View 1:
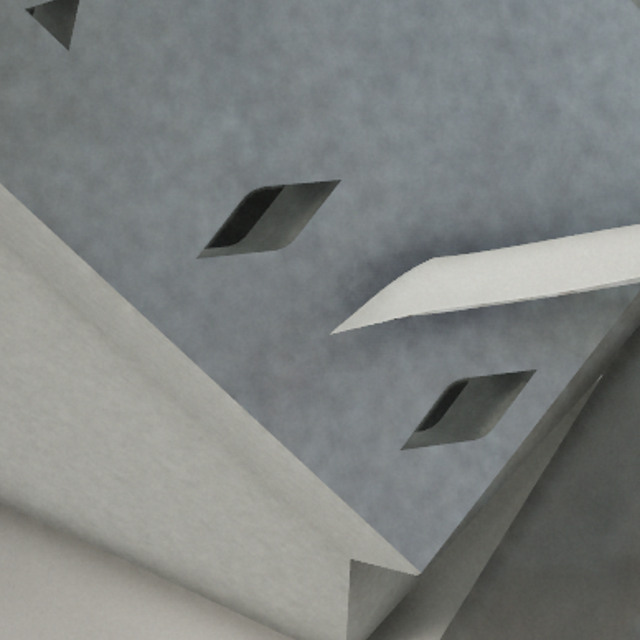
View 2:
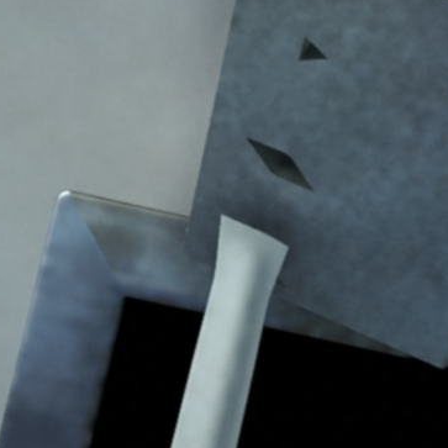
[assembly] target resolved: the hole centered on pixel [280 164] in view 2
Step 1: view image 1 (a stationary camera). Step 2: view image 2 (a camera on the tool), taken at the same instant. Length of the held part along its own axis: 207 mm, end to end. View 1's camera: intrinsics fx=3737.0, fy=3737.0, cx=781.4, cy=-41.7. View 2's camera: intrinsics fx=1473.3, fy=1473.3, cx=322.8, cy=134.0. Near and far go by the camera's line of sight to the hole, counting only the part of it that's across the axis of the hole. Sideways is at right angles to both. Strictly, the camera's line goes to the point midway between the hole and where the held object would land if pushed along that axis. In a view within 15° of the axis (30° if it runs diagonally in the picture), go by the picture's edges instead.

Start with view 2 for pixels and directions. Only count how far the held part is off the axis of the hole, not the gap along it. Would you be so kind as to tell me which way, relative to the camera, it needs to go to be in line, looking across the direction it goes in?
Toward the camera

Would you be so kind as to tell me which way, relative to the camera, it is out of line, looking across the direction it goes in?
Away from the camera

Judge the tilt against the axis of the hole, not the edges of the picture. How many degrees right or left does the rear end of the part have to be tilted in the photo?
14° left.

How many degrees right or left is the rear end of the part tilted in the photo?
14° right.

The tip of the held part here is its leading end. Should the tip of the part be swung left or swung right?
It should be swung right.
